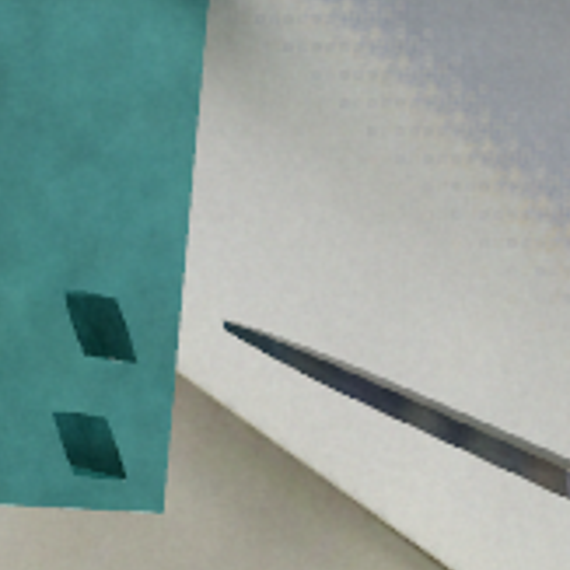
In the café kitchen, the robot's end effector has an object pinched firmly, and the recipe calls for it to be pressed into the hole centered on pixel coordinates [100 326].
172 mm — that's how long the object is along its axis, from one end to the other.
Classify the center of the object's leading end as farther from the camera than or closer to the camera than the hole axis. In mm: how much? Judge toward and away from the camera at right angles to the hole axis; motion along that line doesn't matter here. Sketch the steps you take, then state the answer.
Leading end at (227, 324), hole at (100, 326)
Gap along the axis ≈ 24.6 mm
Pushed straight in, it lands at (149, 317)
Its miss has a component of 49.2 px farther from the camera
Scale that way ≈ 6.98 px/mm
Offset = 49.2 / 6.98 = 7.0 mm
Answer: 7.0 mm farther
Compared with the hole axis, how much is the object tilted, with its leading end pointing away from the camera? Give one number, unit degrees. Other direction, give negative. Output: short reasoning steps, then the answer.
If it were straight, the object would be seen about 26° from end-on
It's seen about 25° from end-on
Its rear end leans 26 - 25 = 1° closer to the camera, so its leading end points farther from the camera
Answer: +1
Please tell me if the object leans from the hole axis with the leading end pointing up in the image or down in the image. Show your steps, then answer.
Leading end at (227, 324)
50 mm back along its center line: (408, 406)
If it were straight, that would be at (428, 343)
The difference has a component of 64.9 px down in the image
At about 8.78 px/mm, that's 64.9 / 8.78 = 7.4 mm
Its rear end leans asin(7.4 / 50) = 9° that way, so its leading end points up in the image
Answer: up
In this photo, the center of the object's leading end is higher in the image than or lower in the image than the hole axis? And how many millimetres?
2.0 mm higher
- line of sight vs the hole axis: 22°
